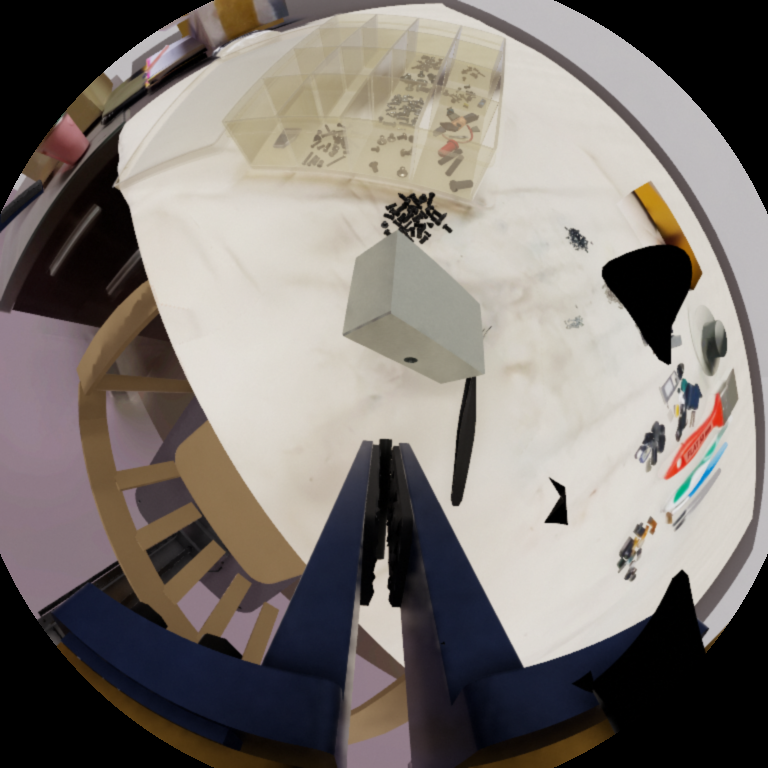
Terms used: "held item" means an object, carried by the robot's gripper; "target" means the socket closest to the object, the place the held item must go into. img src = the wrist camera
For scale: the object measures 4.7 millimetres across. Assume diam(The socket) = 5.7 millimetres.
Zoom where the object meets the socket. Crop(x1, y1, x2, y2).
crop(200, 290, 480, 570)
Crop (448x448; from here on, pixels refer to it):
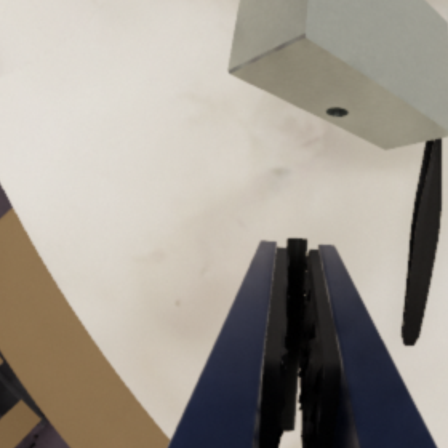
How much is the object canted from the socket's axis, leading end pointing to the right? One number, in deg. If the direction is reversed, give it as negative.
-1
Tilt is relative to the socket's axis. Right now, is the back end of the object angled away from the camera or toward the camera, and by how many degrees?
Away from the camera, 4 degrees
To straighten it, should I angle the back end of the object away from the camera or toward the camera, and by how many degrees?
Toward the camera, 4 degrees
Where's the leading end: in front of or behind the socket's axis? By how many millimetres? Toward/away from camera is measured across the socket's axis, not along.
in front, 3.3 mm
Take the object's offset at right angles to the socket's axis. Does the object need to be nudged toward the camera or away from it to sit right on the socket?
Away from it
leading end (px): (297, 238)
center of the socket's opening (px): (337, 112)
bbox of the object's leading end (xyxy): [287, 237, 307, 239]
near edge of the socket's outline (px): (337, 107)
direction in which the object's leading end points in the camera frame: [0.07, -0.97, 0.25]
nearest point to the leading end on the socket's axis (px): (329, 243)
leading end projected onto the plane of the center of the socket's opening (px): (308, 105)
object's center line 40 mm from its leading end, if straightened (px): (282, 411)
